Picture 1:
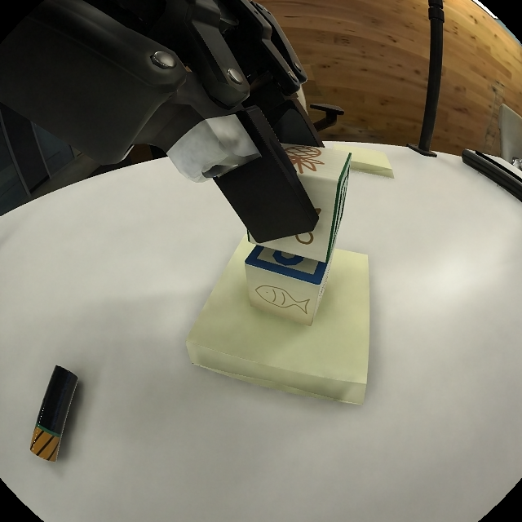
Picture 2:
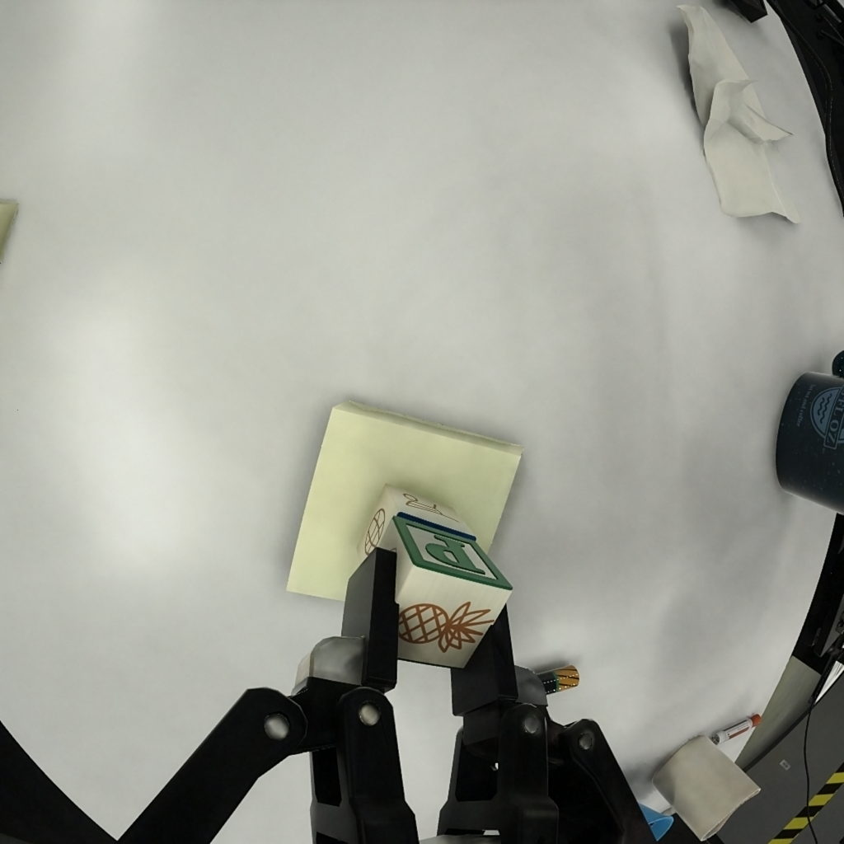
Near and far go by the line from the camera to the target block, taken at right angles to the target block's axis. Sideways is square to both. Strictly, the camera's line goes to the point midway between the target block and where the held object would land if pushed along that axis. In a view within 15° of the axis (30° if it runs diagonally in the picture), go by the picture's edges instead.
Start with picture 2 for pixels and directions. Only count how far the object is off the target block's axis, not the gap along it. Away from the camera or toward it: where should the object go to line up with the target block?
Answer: Away from it
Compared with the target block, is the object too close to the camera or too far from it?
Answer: Too close
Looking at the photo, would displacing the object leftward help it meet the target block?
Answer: No
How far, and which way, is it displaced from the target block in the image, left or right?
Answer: 2 mm left
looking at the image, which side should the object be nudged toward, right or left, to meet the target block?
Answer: right
